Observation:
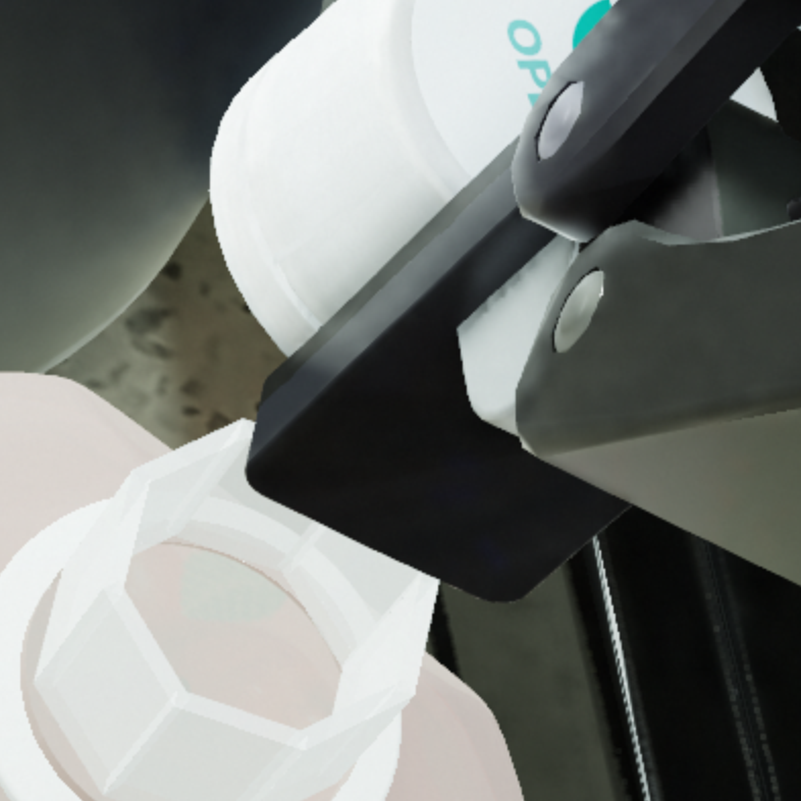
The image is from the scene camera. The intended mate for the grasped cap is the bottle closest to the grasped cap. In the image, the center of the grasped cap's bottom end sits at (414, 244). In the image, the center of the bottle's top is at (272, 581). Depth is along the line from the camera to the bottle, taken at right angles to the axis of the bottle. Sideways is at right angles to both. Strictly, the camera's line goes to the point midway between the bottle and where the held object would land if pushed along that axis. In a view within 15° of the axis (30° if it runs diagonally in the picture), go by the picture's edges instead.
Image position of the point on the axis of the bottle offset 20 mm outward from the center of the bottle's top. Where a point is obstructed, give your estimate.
(366, 466)
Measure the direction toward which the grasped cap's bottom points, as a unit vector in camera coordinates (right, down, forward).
[-0.48, 0.49, 0.73]
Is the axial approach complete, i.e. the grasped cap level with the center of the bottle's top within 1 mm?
no
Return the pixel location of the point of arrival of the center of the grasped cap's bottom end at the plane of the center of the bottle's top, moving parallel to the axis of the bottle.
(252, 454)
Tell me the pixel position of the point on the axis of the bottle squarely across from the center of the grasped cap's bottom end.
(438, 379)
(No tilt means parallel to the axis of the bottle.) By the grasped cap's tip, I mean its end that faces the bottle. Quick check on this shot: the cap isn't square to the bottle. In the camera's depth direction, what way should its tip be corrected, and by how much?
Away from the camera, 11°
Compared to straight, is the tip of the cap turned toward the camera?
Yes
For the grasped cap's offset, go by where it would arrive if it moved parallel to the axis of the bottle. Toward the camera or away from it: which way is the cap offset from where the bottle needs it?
Away
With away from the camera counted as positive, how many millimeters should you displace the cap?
-7.1 mm
